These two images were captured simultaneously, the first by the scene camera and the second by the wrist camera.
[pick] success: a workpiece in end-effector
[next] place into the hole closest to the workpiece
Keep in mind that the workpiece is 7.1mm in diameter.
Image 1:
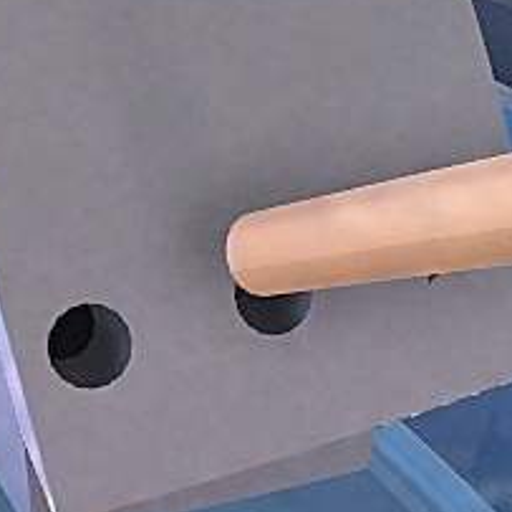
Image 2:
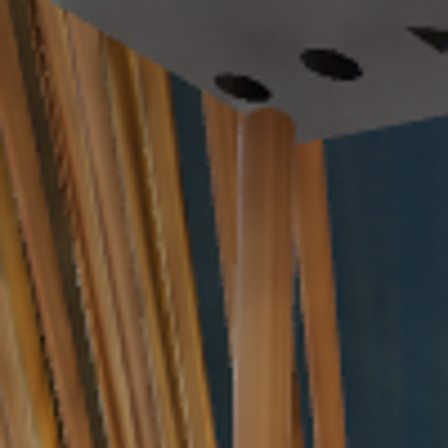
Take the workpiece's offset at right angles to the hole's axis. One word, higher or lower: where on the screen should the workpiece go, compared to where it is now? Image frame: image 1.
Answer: lower
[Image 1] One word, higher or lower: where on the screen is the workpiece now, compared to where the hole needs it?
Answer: higher
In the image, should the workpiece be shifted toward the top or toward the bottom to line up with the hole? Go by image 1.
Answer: Toward the bottom
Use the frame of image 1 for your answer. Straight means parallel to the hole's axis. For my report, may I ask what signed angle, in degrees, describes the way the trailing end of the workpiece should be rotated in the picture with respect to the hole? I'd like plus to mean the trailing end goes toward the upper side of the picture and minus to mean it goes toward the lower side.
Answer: -9°
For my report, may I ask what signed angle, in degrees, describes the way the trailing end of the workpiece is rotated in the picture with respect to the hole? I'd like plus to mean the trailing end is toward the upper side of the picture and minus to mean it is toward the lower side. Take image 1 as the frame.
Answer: +9°
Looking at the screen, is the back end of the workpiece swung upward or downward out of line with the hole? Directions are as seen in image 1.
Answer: upward
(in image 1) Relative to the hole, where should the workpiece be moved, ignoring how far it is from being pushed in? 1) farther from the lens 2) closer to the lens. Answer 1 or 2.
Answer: 1
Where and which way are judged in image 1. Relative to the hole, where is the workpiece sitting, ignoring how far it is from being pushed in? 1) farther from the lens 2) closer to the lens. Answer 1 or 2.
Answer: 2
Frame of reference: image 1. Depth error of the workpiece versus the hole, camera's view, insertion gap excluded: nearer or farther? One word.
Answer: nearer
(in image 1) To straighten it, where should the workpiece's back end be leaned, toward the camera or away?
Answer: It should be leaned toward the camera.
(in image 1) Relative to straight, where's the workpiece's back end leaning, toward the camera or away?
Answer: It's leaning away from the camera.
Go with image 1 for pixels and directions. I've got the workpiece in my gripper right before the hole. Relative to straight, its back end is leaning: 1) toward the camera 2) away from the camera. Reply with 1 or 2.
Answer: 2
